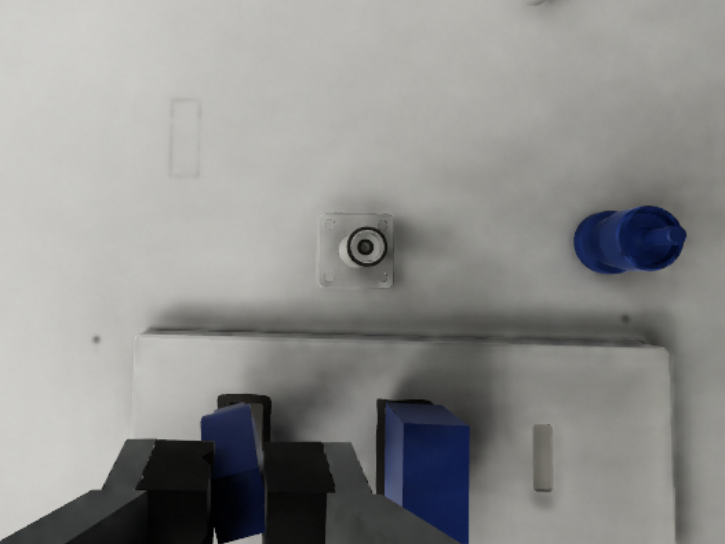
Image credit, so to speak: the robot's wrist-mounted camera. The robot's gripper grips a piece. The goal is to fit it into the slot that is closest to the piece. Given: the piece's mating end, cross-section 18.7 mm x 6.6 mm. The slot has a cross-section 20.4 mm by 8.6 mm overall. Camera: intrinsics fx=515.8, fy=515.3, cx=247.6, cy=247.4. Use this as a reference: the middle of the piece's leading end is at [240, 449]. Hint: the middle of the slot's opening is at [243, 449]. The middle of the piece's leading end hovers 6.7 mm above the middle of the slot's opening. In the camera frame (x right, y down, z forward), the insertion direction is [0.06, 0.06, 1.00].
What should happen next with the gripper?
Swing the piece's rear end 3° left, pivoting on its leading end. Twist it 16° clockwise, as seen from its rear end. Shift the piece 2.0 mm to the far side. Then guide it straight in.

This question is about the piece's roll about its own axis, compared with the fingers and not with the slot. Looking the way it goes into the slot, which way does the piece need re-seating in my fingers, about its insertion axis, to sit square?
Clockwise

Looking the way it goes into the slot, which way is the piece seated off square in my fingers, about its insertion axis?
Counterclockwise

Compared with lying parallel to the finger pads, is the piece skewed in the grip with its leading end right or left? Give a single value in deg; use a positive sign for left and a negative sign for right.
0
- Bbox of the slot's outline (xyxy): [222, 401, 263, 497]
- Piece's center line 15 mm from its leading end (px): [239, 477]
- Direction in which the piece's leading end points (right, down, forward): [0.00, 0.07, 1.00]
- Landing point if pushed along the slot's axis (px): [242, 439]
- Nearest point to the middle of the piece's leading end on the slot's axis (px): [240, 460]
